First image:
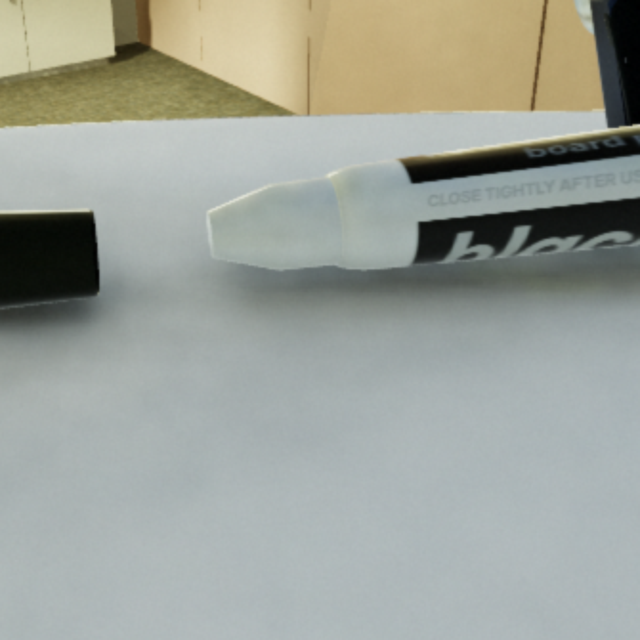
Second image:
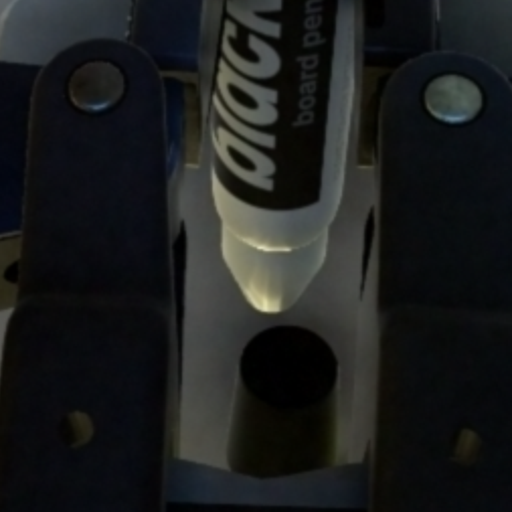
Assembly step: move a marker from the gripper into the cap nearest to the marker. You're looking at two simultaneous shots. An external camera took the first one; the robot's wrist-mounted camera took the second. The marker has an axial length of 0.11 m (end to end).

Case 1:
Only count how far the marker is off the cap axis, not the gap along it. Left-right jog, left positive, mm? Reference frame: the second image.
-3.4 mm
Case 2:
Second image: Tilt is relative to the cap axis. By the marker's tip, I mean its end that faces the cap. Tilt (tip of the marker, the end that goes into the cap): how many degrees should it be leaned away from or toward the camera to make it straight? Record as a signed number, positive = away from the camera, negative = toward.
-2.5°
